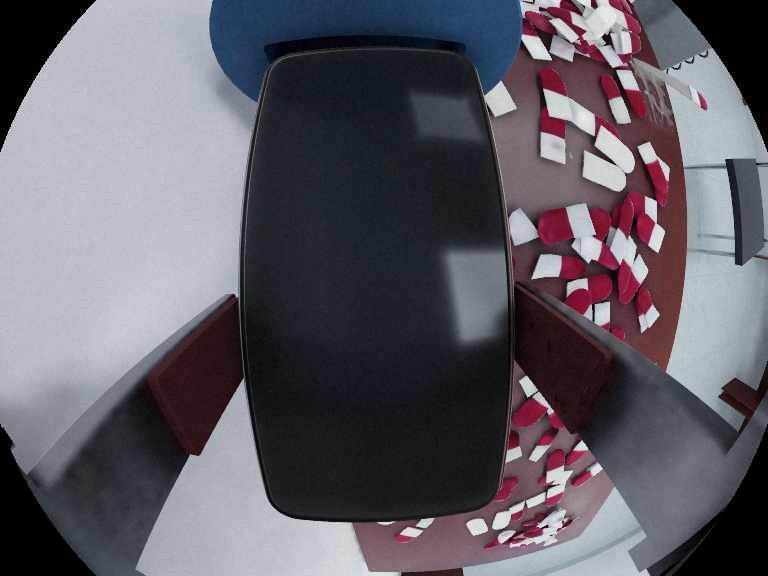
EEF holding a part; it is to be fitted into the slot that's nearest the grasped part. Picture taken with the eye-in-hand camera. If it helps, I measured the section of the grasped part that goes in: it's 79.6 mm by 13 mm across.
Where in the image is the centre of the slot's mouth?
(364, 48)
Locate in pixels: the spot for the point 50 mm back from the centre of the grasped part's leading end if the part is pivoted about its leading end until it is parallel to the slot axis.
(367, 156)
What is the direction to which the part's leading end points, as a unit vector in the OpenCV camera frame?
[-0.03, -1.00, 0.04]
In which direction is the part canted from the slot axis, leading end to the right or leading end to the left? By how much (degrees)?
left, 1.7°
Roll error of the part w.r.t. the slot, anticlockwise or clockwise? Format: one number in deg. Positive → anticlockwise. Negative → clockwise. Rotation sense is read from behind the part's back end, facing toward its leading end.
0.5
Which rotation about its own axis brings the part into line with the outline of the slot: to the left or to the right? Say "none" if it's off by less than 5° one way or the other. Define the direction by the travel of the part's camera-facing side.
none
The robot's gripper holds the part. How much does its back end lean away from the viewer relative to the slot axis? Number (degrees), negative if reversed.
0.7
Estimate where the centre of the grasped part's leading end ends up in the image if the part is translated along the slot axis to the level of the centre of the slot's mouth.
(370, 47)
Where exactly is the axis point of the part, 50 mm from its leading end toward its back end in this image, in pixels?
(372, 157)
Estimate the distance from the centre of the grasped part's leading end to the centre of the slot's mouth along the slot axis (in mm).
5.4 mm
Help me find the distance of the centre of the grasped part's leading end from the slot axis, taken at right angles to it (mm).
2.8 mm
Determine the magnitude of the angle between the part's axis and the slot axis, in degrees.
1.9°
